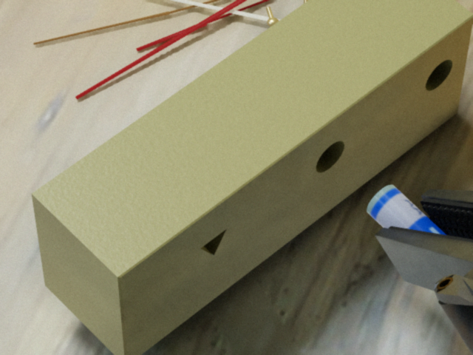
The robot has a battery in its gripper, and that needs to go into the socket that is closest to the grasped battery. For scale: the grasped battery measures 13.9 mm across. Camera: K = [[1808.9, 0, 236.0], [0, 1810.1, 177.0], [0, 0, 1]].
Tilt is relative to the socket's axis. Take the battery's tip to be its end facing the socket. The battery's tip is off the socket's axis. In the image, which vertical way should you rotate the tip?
Down
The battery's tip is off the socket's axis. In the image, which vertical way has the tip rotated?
Up
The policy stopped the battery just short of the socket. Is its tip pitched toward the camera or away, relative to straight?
Its tip is pitched toward the camera.
